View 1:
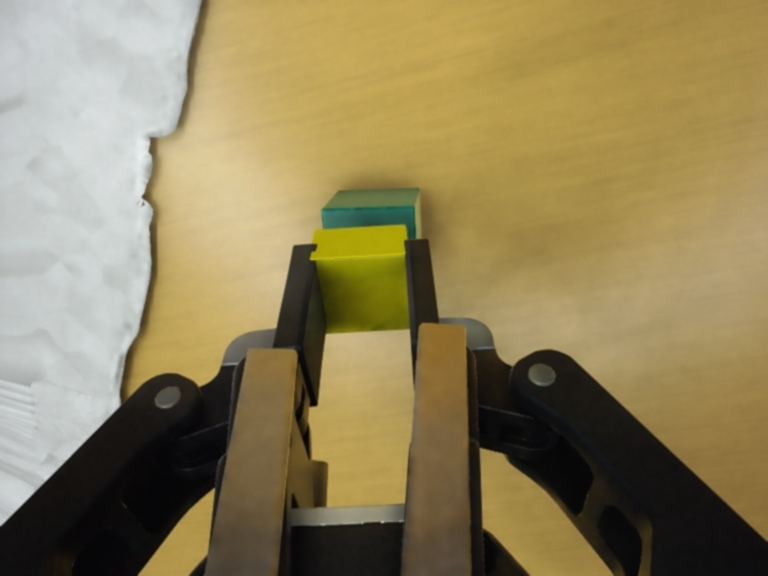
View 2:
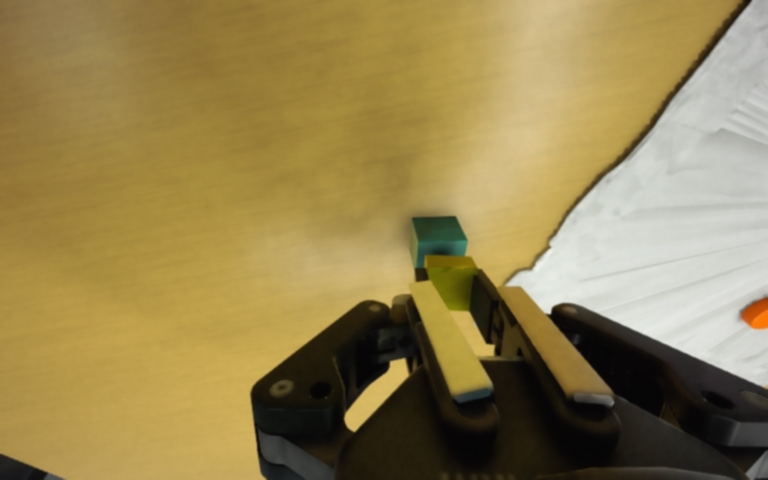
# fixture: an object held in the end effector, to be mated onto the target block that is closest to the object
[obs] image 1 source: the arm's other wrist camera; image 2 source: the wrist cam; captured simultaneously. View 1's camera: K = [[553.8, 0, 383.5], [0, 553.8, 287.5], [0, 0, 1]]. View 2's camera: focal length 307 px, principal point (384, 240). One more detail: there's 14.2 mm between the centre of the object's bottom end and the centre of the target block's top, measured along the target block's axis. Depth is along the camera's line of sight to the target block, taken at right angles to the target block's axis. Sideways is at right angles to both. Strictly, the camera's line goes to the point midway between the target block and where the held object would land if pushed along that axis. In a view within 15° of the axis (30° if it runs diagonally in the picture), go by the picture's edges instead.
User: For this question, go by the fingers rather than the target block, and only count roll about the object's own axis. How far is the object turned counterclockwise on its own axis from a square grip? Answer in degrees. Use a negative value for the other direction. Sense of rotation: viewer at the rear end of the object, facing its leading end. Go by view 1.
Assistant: -1.3
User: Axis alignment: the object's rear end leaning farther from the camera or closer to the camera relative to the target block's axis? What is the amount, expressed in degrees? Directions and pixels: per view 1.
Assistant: 11.1 degrees farther
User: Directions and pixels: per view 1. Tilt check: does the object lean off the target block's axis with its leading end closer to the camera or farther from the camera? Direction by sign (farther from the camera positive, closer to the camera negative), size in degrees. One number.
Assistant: -11.1
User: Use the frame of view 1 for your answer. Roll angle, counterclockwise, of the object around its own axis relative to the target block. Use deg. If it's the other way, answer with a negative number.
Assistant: -1.0
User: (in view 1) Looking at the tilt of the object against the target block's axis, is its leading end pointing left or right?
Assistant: Left
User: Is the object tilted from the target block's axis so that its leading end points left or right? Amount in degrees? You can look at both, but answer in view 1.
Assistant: 13.0 degrees left
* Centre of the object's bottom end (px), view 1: (363, 264)
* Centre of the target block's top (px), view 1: (370, 250)
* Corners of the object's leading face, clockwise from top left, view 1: (313, 228), (406, 223), (408, 297), (325, 302)
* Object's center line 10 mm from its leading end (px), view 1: (363, 285)
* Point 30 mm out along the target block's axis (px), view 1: (354, 286)
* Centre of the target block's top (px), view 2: (440, 259)
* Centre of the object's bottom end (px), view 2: (446, 276)
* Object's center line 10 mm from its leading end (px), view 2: (448, 285)
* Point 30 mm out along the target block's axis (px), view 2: (453, 296)
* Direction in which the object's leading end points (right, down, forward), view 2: [0.04, -0.36, 0.93]
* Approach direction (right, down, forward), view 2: [-0.07, -0.59, 0.80]
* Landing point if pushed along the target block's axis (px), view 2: (440, 260)
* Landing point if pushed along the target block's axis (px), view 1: (370, 249)
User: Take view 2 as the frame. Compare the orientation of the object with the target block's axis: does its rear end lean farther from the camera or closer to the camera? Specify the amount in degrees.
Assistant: 17.0 degrees closer
